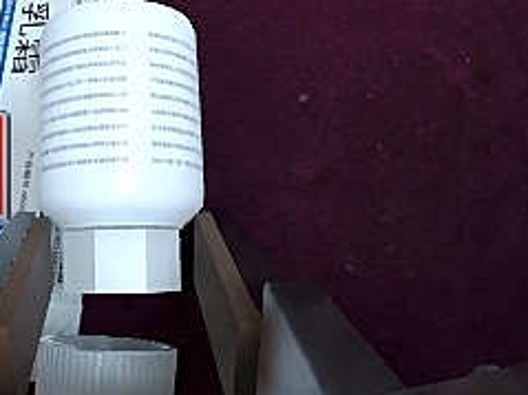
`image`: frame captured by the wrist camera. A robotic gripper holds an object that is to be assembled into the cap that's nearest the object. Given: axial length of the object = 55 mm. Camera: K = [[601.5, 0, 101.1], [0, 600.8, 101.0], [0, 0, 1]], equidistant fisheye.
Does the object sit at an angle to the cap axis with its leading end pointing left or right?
Right
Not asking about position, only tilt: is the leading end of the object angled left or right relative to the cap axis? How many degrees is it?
Right, 5°
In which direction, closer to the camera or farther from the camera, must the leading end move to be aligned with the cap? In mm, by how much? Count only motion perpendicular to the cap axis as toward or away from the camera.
Can't tell exactly from this view: probably between 4 mm closer and 15 mm farther. A closer look or another angle would help.
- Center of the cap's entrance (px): [108, 342]
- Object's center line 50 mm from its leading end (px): [118, 51]
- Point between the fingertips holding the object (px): [123, 250]
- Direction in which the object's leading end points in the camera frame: [0.01, 0.96, -0.28]
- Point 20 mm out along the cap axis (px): [116, 250]
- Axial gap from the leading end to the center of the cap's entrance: 12 mm
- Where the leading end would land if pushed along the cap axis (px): [117, 348]
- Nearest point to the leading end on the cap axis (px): [113, 289]
